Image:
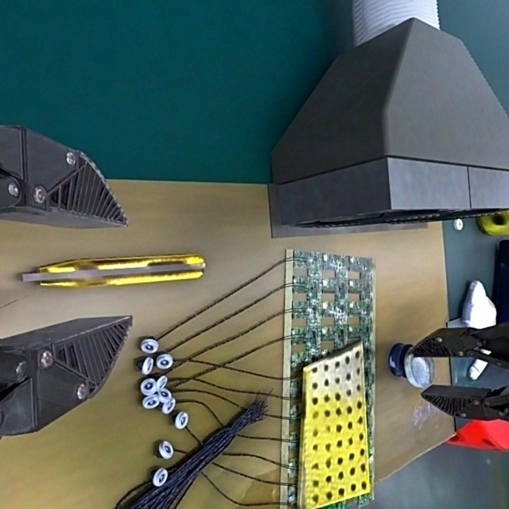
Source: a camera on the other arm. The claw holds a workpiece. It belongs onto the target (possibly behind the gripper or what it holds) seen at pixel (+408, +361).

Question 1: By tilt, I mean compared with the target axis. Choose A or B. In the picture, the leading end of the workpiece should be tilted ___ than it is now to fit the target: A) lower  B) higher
B
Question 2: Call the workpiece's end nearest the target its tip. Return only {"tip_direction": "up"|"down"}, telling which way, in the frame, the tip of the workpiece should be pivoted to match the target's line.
{"tip_direction": "up"}
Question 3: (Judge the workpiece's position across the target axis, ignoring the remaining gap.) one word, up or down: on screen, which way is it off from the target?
down
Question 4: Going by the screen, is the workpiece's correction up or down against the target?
The correction is up on the screen.
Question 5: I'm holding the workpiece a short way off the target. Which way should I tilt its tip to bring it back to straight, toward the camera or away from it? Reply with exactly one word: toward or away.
toward
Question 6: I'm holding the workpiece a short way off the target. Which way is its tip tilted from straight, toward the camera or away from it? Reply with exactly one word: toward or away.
away
